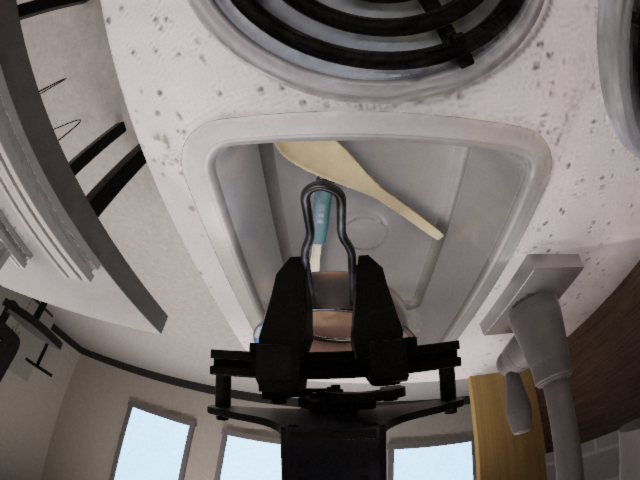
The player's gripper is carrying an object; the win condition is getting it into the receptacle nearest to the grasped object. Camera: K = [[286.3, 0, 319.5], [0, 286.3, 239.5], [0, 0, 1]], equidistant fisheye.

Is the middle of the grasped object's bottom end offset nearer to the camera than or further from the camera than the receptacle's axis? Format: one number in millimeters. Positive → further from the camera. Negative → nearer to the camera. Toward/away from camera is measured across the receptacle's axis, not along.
-10
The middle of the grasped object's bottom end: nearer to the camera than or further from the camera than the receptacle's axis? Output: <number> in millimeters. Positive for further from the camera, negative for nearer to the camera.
-10
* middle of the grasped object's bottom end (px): (336, 310)
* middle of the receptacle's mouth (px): (364, 303)
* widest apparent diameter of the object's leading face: 132 px
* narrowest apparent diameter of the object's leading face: 70 px
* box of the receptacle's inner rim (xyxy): [198, 146, 542, 363]
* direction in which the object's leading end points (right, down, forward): [0.09, -0.70, 0.71]
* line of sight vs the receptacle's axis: 58 degrees
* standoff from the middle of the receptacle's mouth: 11 mm
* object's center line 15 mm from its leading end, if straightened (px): (335, 330)
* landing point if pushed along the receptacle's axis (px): (337, 296)
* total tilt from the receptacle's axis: 0 degrees
